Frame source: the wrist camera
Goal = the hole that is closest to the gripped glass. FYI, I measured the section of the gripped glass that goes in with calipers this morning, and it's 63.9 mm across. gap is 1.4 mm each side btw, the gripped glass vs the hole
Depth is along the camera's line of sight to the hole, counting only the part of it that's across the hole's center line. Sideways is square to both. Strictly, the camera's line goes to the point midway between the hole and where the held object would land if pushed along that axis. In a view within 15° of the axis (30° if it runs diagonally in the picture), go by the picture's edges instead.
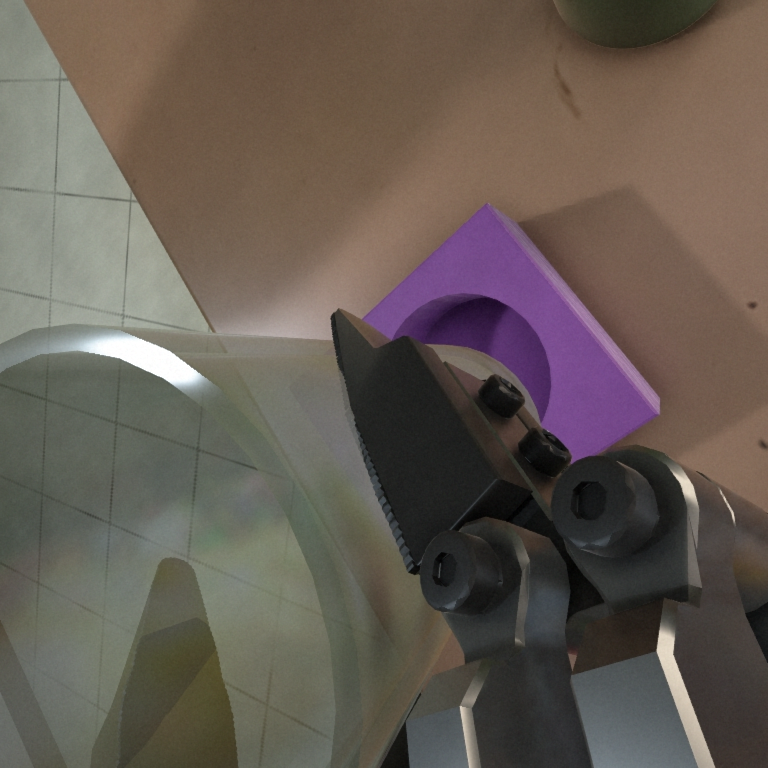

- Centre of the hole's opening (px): (461, 381)
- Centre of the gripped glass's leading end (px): (446, 439)
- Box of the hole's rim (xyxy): [382, 293, 551, 466]
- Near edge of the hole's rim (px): (543, 346)
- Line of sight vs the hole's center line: 18.8°
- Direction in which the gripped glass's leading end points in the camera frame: [0.41, -0.08, 0.91]
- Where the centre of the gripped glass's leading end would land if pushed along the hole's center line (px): (476, 423)
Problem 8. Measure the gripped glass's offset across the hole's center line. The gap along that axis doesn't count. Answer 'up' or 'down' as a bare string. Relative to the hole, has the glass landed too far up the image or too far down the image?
down
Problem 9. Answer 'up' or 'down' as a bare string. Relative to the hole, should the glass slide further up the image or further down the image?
up
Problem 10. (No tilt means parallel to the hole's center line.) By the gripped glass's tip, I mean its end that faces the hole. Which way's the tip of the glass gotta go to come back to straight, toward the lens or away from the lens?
Toward
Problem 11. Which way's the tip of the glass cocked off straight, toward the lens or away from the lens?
Away
